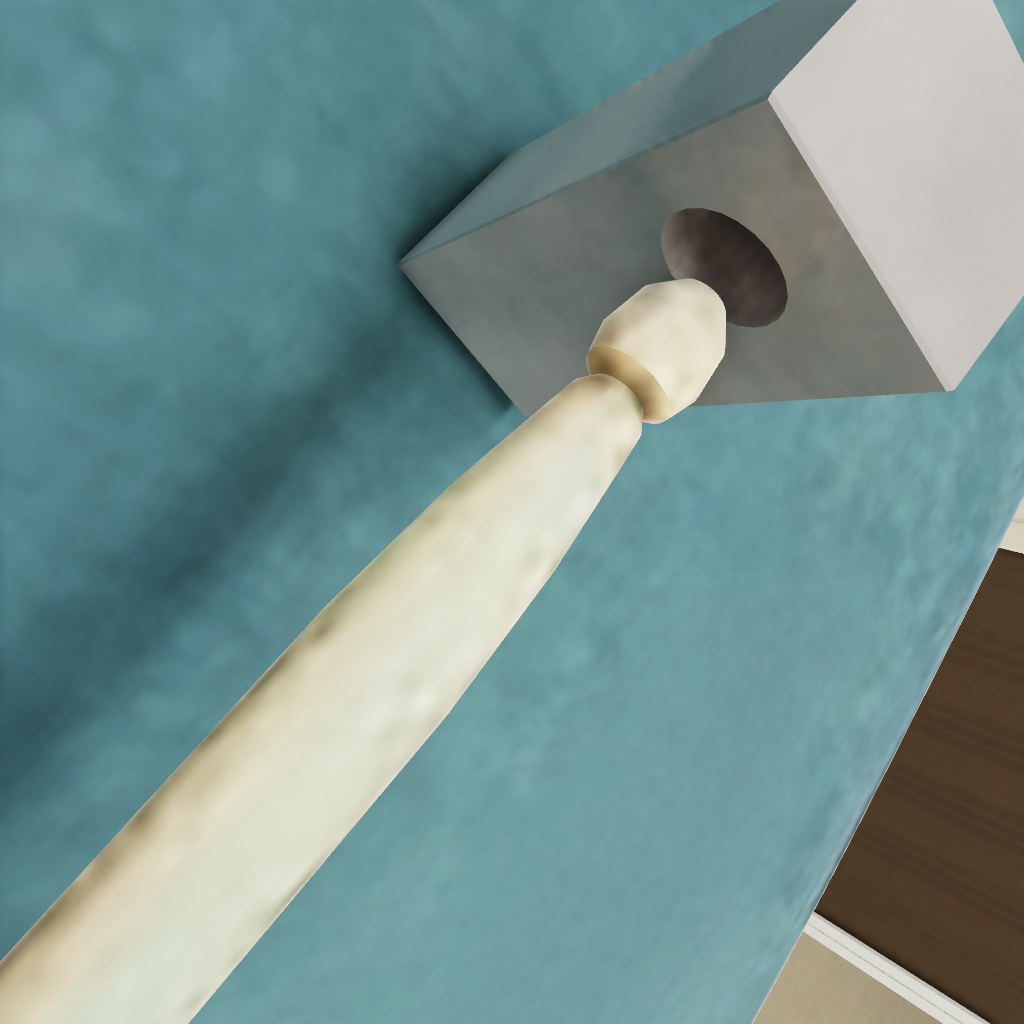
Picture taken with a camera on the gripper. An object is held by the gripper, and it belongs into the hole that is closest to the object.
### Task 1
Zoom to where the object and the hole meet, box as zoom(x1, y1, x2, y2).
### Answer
zoom(360, 40, 840, 520)
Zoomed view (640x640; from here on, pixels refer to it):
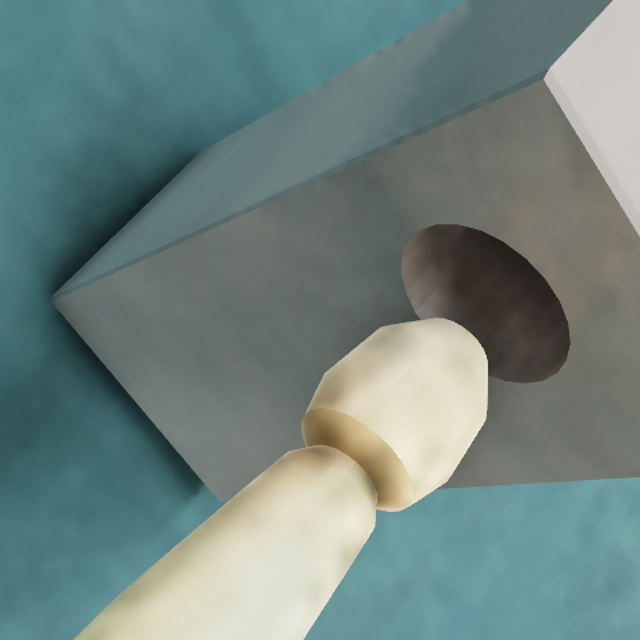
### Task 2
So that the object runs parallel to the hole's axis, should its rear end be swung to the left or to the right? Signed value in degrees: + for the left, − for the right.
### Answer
0
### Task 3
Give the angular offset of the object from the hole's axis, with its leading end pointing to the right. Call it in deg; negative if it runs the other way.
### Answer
0
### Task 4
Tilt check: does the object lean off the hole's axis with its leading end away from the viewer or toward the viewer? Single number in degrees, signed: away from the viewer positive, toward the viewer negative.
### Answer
1
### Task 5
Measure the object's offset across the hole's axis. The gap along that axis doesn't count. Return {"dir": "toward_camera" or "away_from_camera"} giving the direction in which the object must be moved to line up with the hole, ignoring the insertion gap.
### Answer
{"dir": "toward_camera"}
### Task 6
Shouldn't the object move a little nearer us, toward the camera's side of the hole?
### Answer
Yes
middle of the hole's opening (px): (482, 306)
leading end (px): (464, 337)
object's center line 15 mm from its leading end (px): (363, 452)
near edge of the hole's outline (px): (525, 258)
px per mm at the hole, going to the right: 11.7
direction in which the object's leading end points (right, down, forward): [0.63, -0.72, 0.30]
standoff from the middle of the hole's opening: 1.1 mm
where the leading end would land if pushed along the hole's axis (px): (472, 328)
